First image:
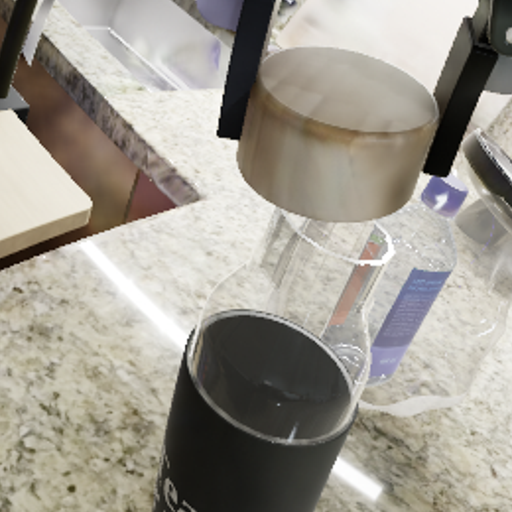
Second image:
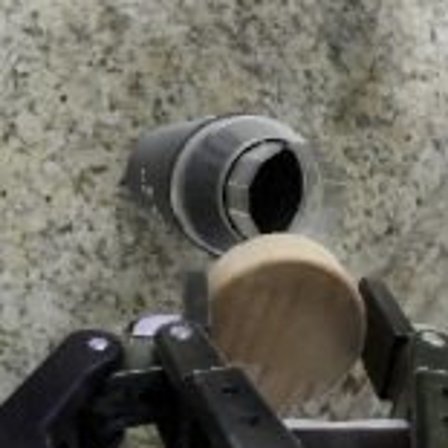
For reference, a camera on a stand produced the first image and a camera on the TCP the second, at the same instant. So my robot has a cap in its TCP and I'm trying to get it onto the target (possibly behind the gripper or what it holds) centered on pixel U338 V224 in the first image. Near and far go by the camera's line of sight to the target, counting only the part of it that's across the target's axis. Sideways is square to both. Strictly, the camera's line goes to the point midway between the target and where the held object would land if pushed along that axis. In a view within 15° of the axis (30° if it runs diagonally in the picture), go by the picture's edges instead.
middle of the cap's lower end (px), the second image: [275, 306]
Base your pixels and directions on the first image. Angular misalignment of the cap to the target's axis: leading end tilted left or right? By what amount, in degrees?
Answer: 11 degrees right
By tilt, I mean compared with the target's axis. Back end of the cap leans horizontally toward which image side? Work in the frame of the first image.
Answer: Left
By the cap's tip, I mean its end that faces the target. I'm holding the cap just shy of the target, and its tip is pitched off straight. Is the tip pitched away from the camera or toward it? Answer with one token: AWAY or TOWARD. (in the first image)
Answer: AWAY
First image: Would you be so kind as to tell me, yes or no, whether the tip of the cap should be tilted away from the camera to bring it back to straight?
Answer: No
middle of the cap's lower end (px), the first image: [326, 166]
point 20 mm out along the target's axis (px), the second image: [321, 204]
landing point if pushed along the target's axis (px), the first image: [284, 258]
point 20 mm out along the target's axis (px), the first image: [364, 171]
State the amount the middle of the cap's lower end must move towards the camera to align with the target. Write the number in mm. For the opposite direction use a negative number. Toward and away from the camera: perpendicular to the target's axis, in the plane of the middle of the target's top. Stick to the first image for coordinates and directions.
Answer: -35.6
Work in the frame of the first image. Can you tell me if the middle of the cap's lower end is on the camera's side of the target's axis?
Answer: yes
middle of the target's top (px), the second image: [297, 199]
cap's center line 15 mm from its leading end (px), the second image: [282, 325]
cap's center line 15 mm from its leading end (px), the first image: [340, 114]
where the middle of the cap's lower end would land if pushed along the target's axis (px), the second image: [246, 284]
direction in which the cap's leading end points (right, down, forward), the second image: [0.01, -0.39, 0.92]
